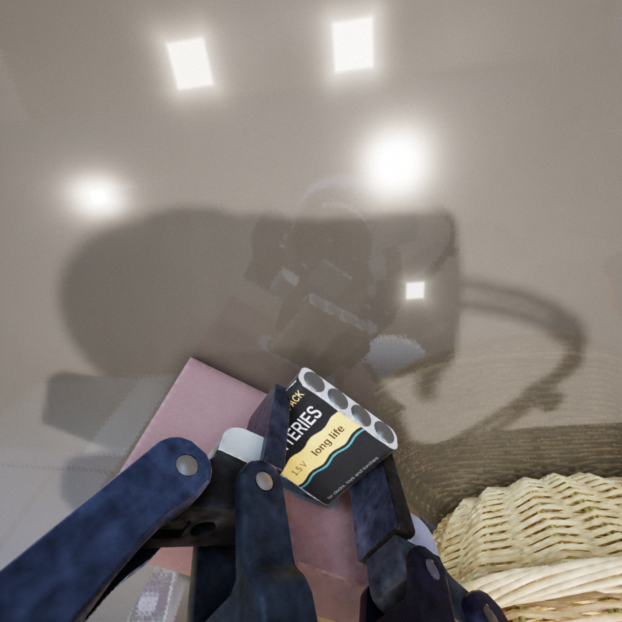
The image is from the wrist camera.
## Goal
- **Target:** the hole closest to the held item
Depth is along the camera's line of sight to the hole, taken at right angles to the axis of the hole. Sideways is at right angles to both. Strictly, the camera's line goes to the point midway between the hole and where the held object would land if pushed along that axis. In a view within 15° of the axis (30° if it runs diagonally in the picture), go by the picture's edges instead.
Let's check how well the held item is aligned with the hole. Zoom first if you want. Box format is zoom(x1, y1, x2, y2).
zoom(180, 380, 370, 570)
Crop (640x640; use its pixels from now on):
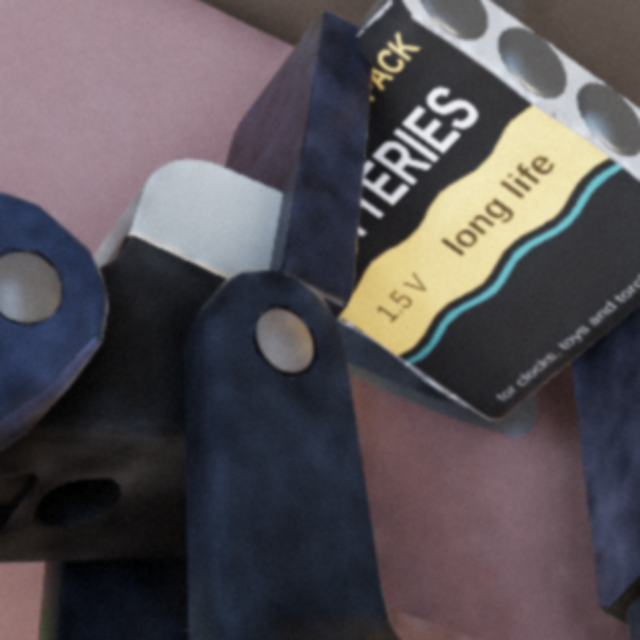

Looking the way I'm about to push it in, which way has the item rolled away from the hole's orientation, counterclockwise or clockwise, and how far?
Clockwise, 12°.

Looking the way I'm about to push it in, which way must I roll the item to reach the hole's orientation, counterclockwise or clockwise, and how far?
Counterclockwise, 12°.

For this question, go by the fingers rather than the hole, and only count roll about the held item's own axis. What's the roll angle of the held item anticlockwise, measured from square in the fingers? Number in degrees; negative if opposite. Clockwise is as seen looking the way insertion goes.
-9

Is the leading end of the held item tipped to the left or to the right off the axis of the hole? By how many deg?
1 degree left

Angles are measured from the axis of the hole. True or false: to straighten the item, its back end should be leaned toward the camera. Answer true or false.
true

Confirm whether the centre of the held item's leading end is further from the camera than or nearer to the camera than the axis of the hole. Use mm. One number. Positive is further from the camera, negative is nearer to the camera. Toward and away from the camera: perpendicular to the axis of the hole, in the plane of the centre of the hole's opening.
1.7
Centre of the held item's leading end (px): (364, 297)
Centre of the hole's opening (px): (349, 313)
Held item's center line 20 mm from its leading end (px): (455, 207)
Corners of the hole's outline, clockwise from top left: (196, 201), (500, 334), (501, 426), (171, 289)
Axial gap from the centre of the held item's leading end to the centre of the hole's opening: 1.9 mm
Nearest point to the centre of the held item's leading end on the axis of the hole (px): (356, 305)
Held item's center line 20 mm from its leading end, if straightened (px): (450, 209)
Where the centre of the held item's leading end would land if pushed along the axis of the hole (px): (356, 305)
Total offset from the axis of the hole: 1.7 mm
